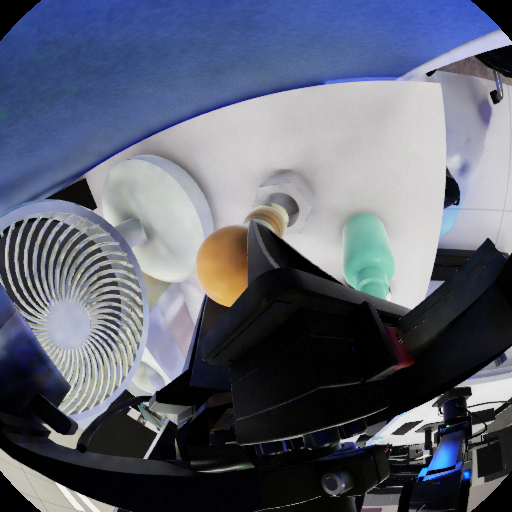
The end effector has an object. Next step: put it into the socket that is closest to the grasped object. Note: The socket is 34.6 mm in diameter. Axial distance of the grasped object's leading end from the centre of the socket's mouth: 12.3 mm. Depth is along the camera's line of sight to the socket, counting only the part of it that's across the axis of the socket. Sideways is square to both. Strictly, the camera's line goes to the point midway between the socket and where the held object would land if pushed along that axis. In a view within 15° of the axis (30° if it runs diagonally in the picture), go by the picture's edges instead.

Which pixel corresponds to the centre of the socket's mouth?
(280, 210)
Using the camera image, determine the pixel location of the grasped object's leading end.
(271, 218)
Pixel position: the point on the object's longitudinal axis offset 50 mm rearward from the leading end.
(253, 242)
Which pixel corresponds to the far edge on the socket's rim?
(271, 225)
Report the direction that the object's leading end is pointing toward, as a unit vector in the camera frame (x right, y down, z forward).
[0.29, -0.45, 0.85]
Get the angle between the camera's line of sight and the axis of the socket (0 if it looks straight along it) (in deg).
27°
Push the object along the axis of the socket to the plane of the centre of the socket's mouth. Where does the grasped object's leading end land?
(274, 212)
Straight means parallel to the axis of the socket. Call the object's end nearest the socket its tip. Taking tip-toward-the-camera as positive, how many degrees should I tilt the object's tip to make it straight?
7 degrees
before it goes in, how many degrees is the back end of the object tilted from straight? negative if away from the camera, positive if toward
+7°
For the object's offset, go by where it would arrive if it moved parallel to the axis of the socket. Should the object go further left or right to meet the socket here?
right
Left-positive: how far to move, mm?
-3.2 mm
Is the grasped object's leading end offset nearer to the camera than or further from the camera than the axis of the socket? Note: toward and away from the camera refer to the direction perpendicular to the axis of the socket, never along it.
Further
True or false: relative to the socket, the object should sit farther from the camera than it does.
False
